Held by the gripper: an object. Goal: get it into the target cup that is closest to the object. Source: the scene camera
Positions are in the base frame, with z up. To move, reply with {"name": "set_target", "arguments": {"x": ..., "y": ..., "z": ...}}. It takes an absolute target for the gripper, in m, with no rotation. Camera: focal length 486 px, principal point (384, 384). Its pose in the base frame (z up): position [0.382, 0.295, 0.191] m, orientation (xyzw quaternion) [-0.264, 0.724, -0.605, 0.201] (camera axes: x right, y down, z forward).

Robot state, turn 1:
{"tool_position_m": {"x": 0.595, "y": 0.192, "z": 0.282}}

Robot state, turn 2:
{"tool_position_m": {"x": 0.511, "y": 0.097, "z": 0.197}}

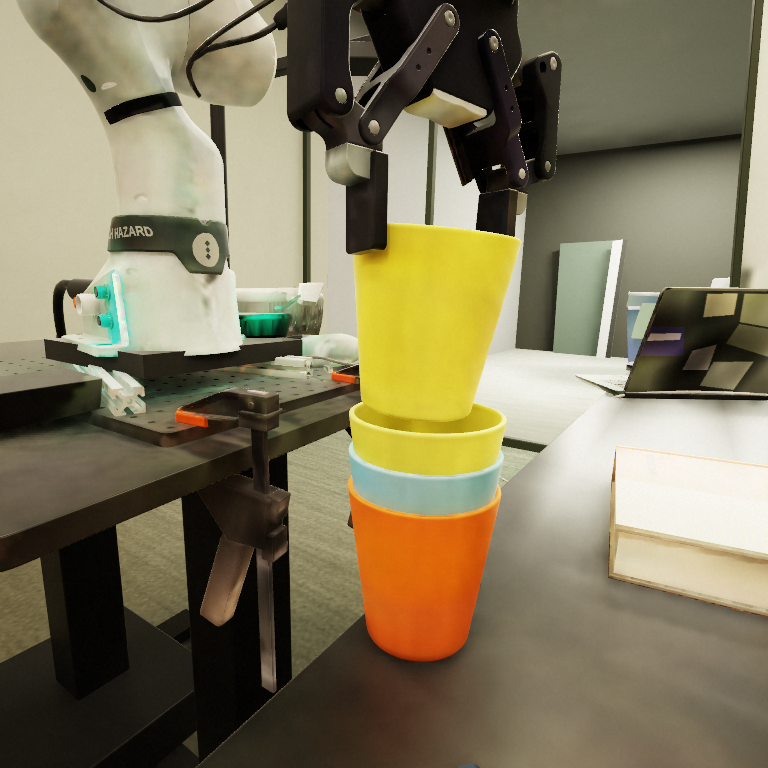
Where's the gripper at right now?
{"x": 0.511, "y": 0.097, "z": 0.197}
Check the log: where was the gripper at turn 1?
{"x": 0.595, "y": 0.192, "z": 0.282}
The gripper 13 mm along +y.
{"name": "set_target", "arguments": {"x": 0.511, "y": 0.110, "z": 0.197}}
